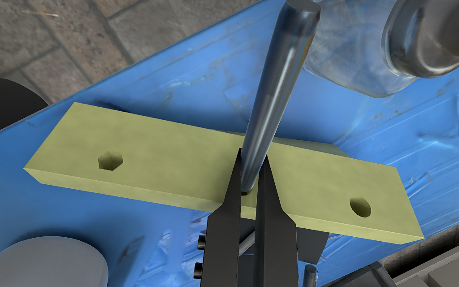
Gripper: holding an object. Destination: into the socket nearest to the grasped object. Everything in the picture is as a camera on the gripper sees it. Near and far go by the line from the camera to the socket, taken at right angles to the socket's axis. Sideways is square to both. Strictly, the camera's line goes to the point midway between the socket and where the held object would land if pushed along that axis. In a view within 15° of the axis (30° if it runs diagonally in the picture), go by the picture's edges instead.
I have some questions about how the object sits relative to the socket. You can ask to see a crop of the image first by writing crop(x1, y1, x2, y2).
crop(180, 120, 280, 220)
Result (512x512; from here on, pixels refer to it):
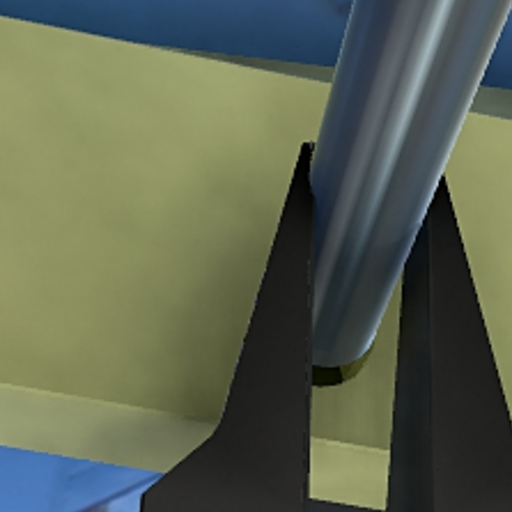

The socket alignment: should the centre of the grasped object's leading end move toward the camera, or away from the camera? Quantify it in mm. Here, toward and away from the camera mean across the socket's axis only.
0 mm

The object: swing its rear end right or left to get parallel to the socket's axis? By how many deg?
4.9° right

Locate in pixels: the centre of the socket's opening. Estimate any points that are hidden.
(315, 328)

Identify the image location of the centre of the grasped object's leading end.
(324, 318)

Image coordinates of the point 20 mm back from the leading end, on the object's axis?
(358, 219)

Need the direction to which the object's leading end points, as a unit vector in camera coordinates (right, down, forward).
[-0.11, 0.62, 0.78]

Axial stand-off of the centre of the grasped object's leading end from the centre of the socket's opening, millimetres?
4 mm

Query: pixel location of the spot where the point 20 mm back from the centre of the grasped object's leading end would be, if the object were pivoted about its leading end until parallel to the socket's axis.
(373, 228)

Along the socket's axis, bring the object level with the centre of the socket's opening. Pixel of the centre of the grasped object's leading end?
(316, 333)
